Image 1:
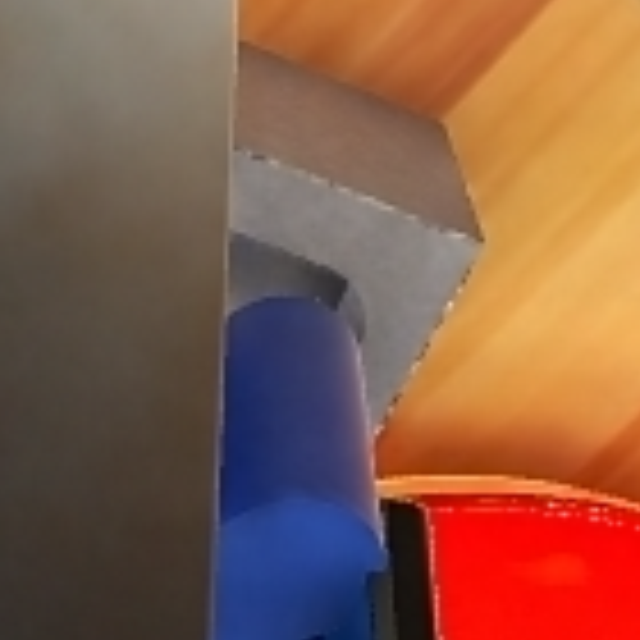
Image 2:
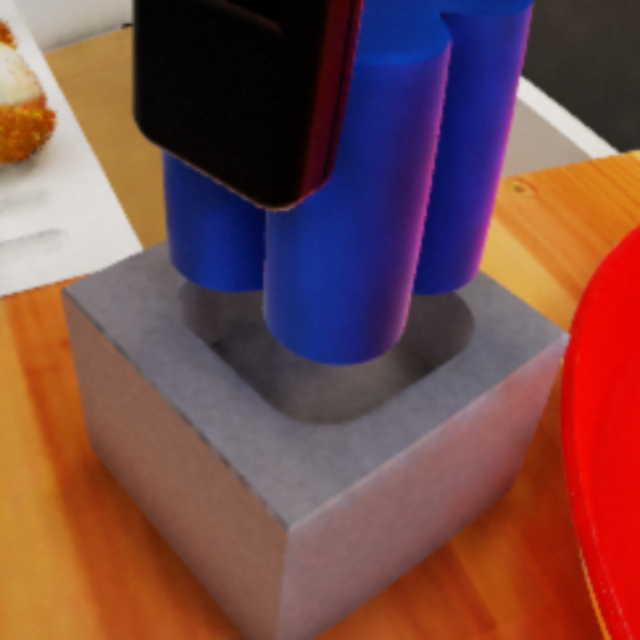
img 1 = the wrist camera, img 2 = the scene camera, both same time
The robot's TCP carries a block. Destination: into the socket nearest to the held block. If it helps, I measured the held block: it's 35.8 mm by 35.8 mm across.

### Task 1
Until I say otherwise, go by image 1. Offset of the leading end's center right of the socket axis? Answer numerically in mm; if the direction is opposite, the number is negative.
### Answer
-0.7
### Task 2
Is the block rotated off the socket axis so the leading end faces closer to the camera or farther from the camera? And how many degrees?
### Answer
1.2° closer
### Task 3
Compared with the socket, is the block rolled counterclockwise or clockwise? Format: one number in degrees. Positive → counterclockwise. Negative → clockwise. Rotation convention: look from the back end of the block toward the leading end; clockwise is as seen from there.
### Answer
+7.5
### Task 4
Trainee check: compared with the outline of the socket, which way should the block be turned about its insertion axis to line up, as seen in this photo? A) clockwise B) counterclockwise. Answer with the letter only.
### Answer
A
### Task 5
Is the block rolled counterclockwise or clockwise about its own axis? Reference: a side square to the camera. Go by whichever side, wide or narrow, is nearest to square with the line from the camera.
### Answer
Clockwise
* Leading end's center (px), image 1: (190, 403)
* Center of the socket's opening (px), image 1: (196, 358)
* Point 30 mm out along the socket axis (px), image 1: (196, 498)
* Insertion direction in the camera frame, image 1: [0.02, -0.47, 0.88]
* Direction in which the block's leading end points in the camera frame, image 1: [0.03, -0.48, 0.87]
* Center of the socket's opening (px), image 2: (326, 308)
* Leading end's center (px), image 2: (326, 249)
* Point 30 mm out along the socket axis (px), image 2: (339, 126)
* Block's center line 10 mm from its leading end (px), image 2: (331, 189)
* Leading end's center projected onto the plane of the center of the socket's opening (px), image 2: (321, 310)
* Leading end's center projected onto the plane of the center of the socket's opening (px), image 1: (190, 355)
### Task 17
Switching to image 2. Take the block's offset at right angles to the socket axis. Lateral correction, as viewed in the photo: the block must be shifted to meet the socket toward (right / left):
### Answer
Right
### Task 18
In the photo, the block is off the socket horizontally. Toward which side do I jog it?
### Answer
The right side
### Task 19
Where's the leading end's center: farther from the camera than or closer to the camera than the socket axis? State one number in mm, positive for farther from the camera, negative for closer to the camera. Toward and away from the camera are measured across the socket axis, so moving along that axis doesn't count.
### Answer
-0.5
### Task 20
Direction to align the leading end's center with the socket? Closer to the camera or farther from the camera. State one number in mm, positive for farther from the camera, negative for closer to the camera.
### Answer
+0.5
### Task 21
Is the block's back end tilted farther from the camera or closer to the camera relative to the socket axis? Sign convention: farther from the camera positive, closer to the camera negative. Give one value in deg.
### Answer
-1.0
